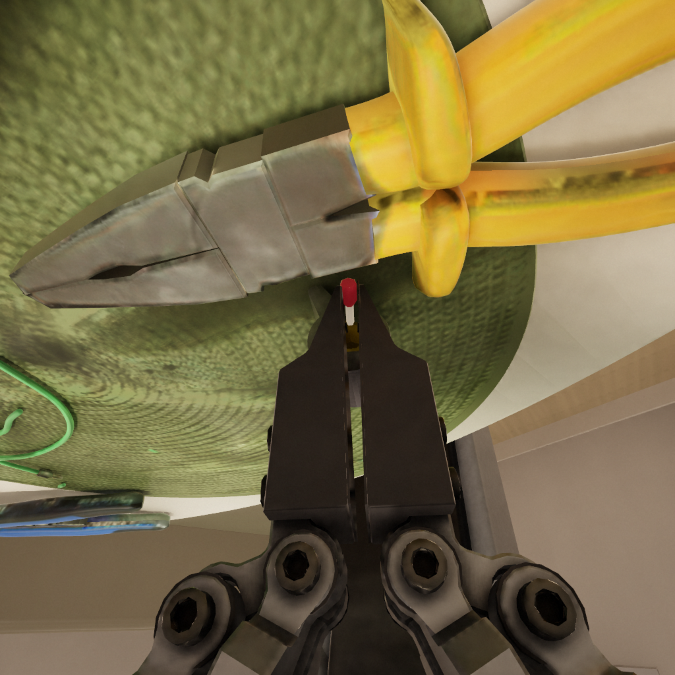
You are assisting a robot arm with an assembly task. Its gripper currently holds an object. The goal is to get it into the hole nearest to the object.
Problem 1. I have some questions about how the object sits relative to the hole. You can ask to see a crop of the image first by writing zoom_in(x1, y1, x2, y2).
zoom_in(310, 270, 410, 370)
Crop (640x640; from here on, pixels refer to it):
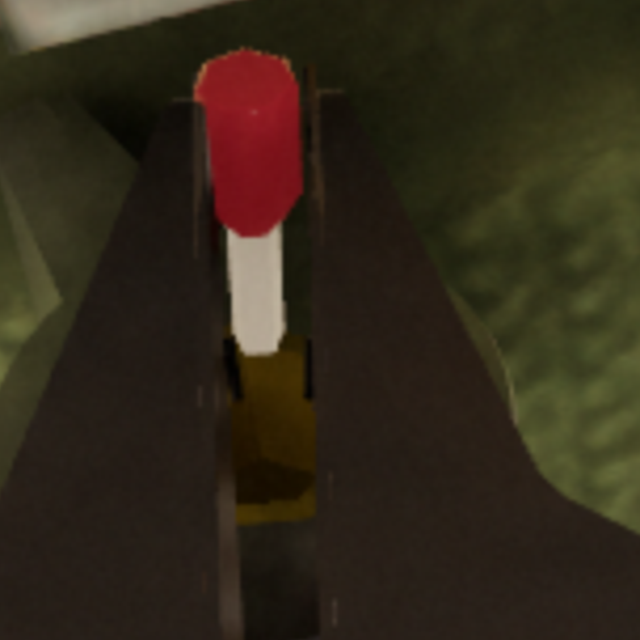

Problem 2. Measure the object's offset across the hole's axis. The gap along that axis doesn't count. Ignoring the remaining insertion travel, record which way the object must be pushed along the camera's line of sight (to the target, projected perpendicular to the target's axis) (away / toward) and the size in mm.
Toward, 3 mm

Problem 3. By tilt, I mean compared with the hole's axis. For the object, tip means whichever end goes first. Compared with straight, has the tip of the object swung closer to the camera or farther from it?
closer

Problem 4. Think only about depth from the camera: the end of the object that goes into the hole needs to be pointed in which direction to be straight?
Away from the camera
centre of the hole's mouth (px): (245, 423)
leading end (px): (257, 342)
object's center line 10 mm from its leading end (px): (249, 180)
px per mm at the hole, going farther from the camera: 17.5
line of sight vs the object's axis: 43.1°
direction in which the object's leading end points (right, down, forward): [0.06, 0.65, 0.75]
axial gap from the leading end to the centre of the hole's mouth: 1 mm
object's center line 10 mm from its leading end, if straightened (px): (232, 191)
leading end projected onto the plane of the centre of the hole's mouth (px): (261, 362)
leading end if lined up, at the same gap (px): (242, 403)
